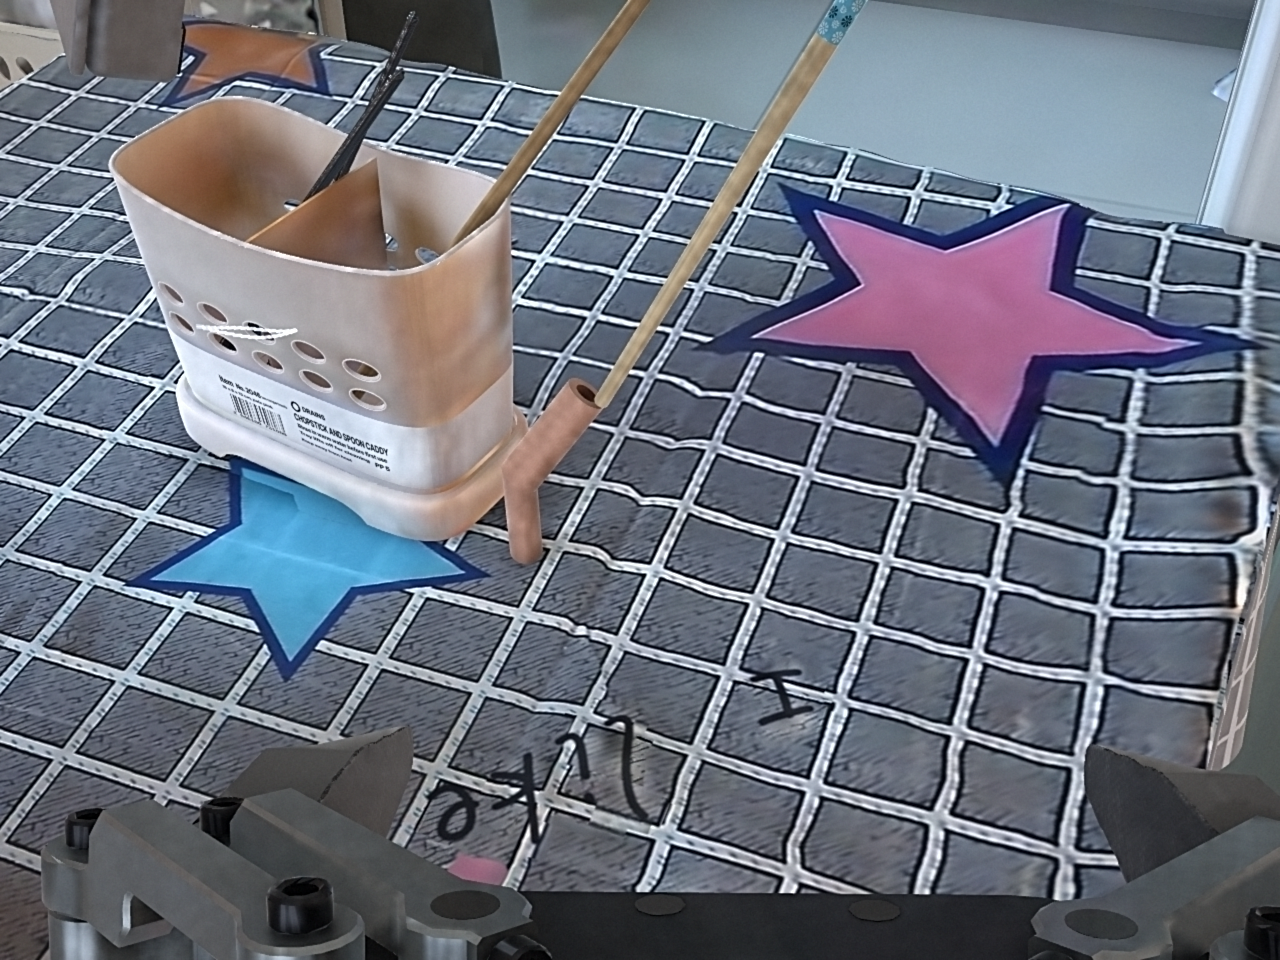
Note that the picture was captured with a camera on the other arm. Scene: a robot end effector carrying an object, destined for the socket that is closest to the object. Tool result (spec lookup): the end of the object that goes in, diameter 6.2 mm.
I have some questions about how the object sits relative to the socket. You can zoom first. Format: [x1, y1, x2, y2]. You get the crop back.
[550, 350, 650, 450]
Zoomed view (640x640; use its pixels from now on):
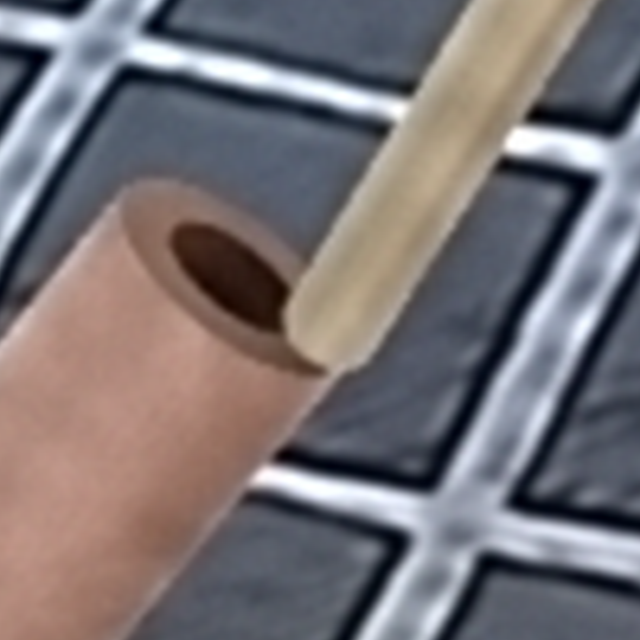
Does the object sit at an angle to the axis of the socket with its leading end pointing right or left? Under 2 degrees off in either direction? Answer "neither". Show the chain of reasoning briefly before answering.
Leading end at (319,345)
20 mm back along its center line: (482,84)
If it were straight, that would be at (515,104)
The difference has a component of 38.8 px left
At about 17.14 px/mm, that's 38.8 / 17.14 = 2.3 mm
Its tail end leans asin(2.3 / 20) = 7° that way, so its leading end points right
=> Right
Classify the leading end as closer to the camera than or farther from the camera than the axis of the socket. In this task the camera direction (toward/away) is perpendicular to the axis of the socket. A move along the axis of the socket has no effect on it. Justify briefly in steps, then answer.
Leading end at (319,345), socket at (235,277)
Gap along the axis ≈ 2.8 mm
Pushed straight in, it lands at (292,378)
Its miss has a component of 42.9 px closer to the camera
Scale that way ≈ 7.08 px/mm
Offset = 42.9 / 7.08 = 6.1 mm
=> Closer
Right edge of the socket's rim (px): (298,328)
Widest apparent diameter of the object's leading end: 98 px
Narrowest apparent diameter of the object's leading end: 42 px
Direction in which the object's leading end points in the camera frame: [-0.49, 0.74, 0.46]
